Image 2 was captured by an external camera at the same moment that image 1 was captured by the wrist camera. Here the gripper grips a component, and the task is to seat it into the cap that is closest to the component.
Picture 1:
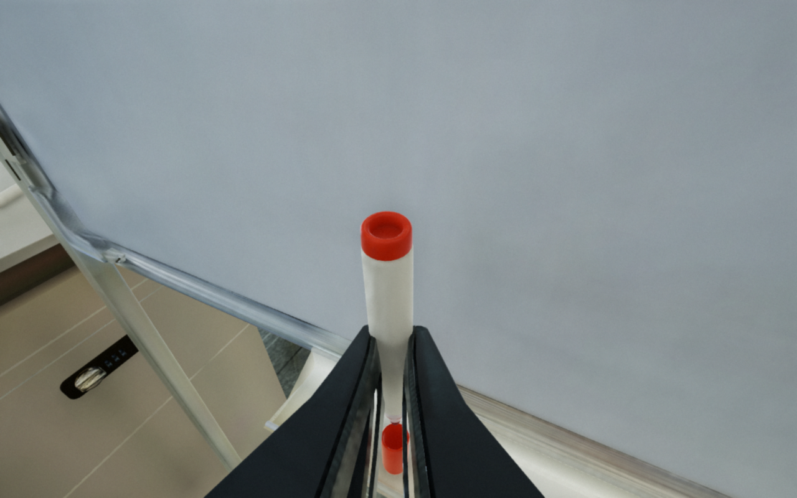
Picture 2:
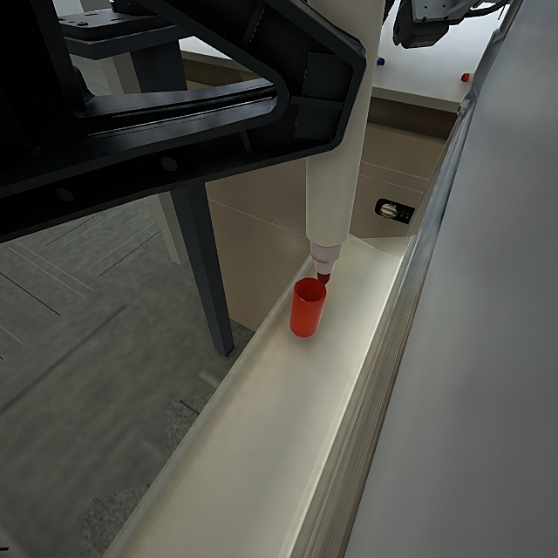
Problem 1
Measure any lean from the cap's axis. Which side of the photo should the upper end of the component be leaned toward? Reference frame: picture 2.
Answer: The right.
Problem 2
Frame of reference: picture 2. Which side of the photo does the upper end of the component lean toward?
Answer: The left.
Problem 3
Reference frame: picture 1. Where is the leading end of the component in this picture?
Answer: (395, 423)
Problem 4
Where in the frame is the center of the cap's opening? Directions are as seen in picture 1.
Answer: (395, 436)
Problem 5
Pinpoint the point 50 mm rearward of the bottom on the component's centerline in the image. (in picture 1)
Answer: (392, 352)
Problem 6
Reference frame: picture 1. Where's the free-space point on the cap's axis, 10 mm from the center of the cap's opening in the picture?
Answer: (394, 423)
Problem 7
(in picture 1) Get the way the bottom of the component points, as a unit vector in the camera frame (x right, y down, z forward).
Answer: [0.01, 0.73, 0.69]
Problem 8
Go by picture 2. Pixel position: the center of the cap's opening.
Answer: (310, 289)
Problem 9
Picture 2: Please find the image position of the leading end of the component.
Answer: (322, 284)
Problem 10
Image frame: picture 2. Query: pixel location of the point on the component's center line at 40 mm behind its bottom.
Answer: (333, 158)
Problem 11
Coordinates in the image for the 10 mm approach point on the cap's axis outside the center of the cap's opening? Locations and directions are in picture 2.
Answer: (313, 268)
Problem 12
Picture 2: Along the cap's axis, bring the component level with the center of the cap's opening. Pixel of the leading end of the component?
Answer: (321, 290)
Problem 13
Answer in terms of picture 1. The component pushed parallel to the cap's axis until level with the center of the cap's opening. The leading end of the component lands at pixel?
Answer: (395, 426)
